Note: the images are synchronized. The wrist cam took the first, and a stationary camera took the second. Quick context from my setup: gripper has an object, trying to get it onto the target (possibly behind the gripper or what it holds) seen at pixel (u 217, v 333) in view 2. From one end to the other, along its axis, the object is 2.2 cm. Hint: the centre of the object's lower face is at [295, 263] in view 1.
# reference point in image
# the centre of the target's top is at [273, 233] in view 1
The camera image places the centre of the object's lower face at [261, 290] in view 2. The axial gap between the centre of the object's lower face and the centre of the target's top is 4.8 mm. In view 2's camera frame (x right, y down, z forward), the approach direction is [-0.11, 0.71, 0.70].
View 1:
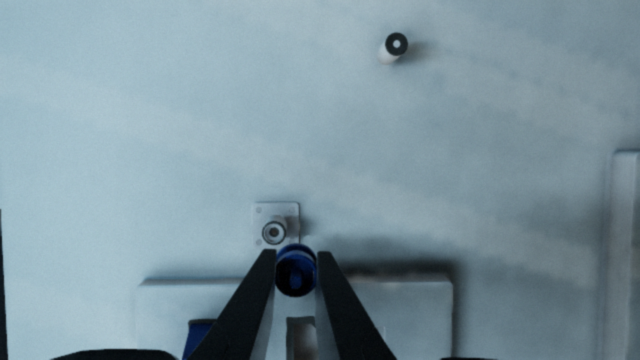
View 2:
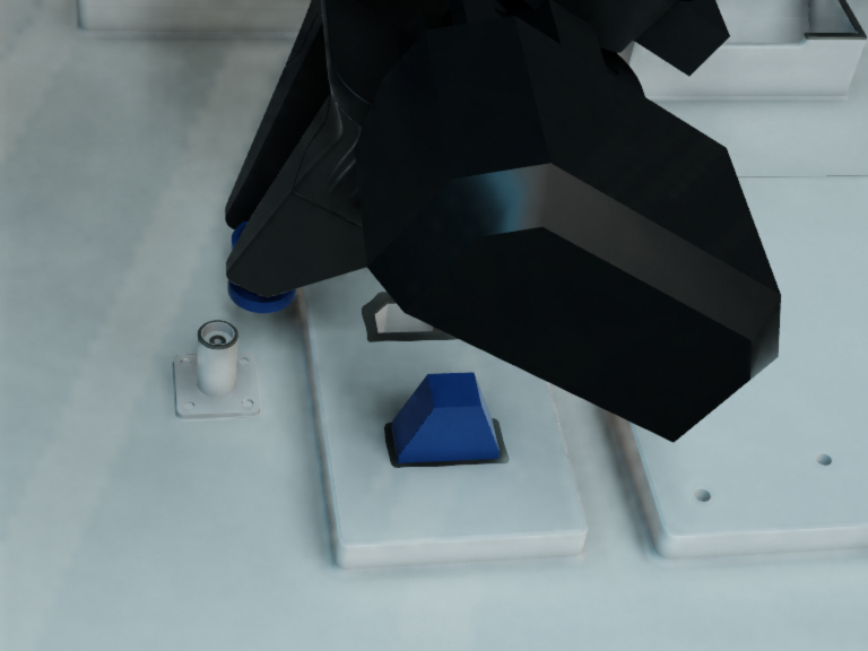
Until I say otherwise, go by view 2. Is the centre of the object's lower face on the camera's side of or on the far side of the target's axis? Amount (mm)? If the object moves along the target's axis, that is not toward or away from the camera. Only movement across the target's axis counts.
8.4 mm to the far side
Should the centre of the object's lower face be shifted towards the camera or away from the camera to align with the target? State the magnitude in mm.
8.4 mm towards
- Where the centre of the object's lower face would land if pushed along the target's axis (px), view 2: [261, 307]
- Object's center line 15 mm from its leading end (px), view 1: [295, 276]
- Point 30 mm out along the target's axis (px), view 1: [268, 253]
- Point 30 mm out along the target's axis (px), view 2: [221, 225]
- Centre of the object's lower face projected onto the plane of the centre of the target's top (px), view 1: [295, 260]
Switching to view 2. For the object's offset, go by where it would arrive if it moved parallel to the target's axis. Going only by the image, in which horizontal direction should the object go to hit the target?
Leftward
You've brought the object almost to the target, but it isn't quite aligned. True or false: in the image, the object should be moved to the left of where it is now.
True
